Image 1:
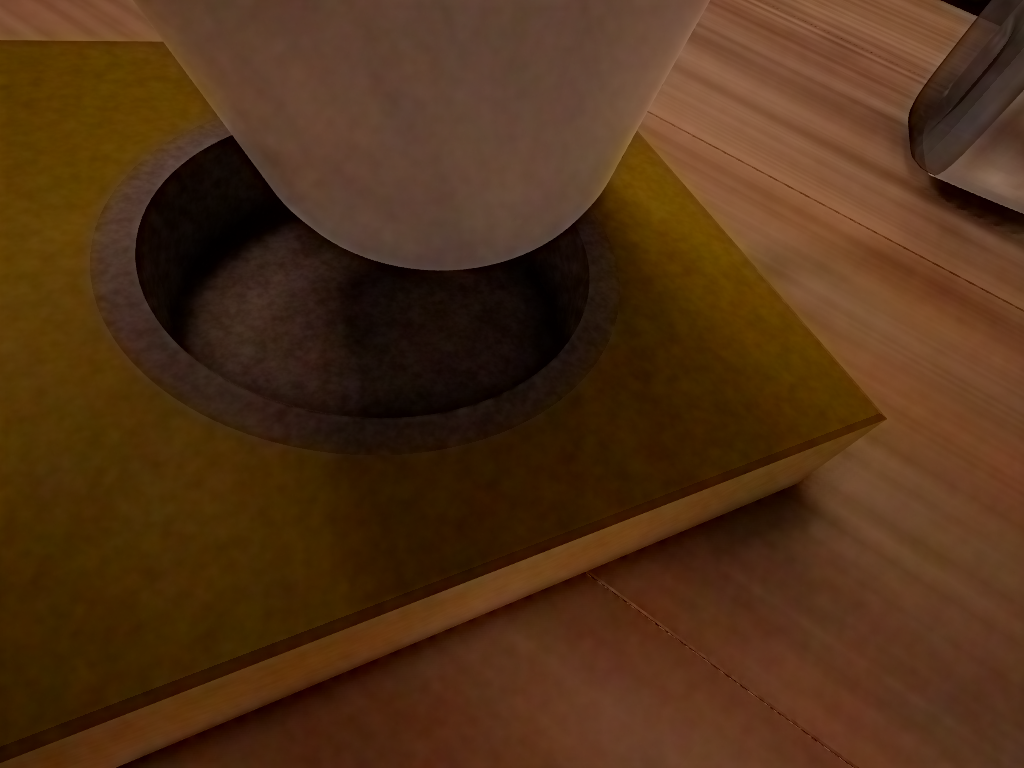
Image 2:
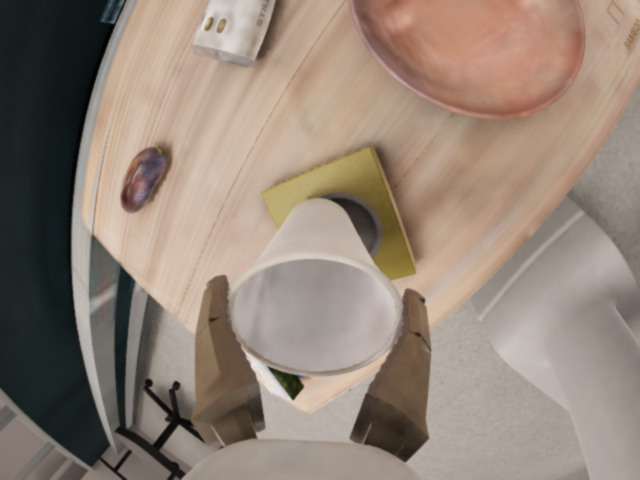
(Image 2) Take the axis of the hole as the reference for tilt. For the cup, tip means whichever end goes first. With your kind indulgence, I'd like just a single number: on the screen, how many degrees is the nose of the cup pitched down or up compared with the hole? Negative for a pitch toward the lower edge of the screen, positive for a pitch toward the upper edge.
+7°

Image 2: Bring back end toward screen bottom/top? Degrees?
Toward screen top, 7°

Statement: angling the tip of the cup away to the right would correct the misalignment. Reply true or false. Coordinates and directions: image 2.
true

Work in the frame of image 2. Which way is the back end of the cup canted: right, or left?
It's canted right.

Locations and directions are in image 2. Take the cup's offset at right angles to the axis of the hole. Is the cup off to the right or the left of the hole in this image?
The left

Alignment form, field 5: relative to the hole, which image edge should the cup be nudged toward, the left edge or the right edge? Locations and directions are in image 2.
Right edge

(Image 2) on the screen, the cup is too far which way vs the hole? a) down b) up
b
